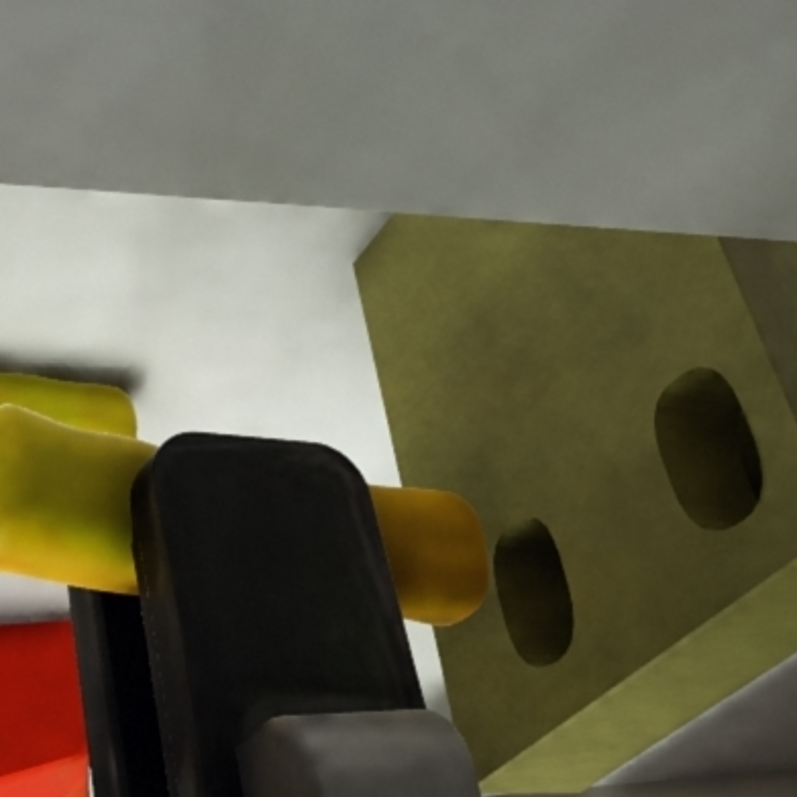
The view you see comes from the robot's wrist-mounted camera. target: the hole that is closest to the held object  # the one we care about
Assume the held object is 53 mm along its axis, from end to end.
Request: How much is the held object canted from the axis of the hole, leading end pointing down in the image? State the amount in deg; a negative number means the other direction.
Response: 3.4

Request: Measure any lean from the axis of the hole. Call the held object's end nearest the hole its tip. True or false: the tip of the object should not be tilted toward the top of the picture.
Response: False

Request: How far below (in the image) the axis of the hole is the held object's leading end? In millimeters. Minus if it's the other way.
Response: -2.7

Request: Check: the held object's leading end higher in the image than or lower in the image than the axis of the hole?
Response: Higher

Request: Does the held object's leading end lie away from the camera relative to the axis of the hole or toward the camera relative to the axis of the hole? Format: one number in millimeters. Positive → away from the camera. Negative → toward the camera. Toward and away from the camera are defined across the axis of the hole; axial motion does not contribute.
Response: -3.5
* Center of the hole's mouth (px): [532, 591]
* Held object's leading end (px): [469, 559]
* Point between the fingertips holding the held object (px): [202, 497]
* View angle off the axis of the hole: 52.6°
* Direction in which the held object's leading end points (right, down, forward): [0.82, 0.25, 0.51]
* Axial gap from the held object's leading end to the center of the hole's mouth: 11.0 mm
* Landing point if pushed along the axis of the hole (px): [553, 566]
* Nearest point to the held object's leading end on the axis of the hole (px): [448, 584]
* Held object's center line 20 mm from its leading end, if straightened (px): [298, 544]
